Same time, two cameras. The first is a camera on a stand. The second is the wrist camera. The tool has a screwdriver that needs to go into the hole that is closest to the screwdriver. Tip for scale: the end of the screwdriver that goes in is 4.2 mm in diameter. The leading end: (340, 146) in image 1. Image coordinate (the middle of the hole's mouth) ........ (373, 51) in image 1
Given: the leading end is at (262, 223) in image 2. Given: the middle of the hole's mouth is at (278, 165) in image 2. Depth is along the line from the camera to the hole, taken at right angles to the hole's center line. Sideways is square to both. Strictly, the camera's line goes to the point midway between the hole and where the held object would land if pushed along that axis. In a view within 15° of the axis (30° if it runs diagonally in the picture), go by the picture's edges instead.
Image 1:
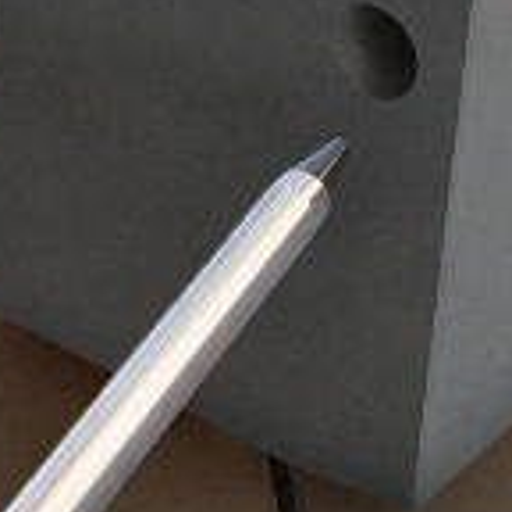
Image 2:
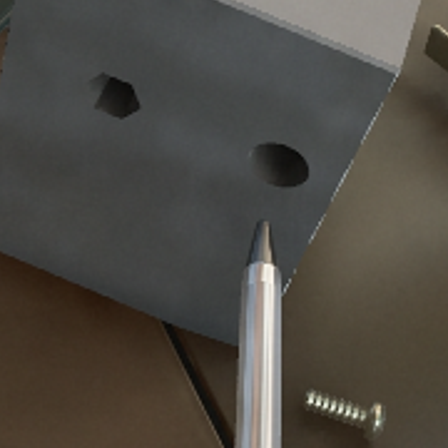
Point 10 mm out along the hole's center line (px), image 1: (282, 117)
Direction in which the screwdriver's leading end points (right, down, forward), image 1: [0.24, -0.45, 0.86]
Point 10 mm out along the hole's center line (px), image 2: (252, 234)
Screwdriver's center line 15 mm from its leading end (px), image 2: (260, 339)
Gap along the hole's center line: 0.42 cm
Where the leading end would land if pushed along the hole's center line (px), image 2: (273, 195)
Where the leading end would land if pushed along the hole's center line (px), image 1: (377, 119)
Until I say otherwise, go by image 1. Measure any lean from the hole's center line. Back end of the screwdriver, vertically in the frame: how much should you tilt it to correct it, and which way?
9°, up
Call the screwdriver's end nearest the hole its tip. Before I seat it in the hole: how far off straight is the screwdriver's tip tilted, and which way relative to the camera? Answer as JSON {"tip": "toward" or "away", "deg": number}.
{"tip": "away", "deg": 13}
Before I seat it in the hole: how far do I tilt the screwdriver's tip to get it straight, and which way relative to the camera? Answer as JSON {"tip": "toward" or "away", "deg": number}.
{"tip": "toward", "deg": 13}
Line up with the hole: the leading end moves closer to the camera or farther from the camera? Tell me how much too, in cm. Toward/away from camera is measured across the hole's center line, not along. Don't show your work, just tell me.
0.34 cm closer
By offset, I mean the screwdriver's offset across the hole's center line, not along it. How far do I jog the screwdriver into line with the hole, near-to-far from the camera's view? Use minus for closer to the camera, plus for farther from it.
-3.4 mm
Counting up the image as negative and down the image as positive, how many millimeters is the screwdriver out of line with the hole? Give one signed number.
+3.7 mm
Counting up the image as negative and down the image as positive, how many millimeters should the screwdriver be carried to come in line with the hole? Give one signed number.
-3.7 mm
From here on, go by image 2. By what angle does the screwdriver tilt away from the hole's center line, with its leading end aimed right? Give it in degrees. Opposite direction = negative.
-15
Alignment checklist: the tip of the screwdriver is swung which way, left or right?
left
